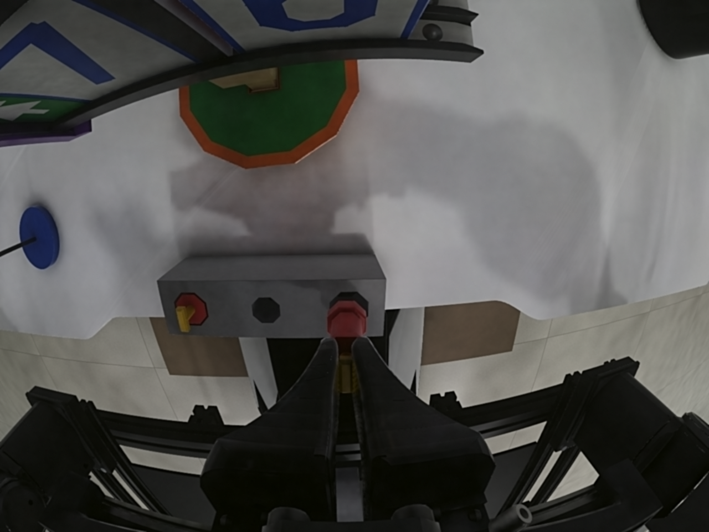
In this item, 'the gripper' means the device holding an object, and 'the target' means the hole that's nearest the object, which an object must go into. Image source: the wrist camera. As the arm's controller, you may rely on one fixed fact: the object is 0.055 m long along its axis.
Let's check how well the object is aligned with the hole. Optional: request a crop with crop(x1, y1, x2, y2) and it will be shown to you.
crop(260, 220, 450, 410)
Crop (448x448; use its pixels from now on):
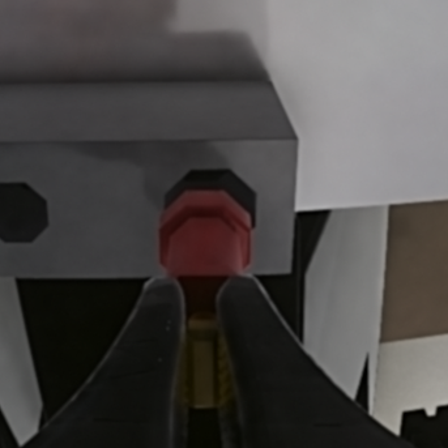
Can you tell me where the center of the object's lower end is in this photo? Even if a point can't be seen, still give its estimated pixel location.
(205, 229)
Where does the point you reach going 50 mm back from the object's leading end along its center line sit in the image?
(203, 357)
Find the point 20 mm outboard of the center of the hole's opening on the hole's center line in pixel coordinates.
(216, 254)
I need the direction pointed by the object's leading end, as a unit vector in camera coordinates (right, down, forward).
[-0.02, -0.25, 0.97]
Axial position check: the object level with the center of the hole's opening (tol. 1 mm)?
No
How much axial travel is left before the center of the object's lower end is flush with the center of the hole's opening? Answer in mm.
12.6 mm
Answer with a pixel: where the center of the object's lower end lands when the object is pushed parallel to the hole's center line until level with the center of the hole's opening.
(202, 203)
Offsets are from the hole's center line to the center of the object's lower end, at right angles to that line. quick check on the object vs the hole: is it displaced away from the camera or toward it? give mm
toward the camera, 2.2 mm
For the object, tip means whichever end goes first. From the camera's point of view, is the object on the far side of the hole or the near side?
The near side
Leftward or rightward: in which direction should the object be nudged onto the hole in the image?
Rightward
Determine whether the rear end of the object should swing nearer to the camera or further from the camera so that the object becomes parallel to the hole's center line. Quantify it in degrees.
Further, 5 deg
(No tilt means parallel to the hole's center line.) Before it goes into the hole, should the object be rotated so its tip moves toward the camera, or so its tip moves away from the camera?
It should be rotated so its tip moves toward the camera.
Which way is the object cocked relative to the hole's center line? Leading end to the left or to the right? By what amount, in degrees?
Right, 3 deg
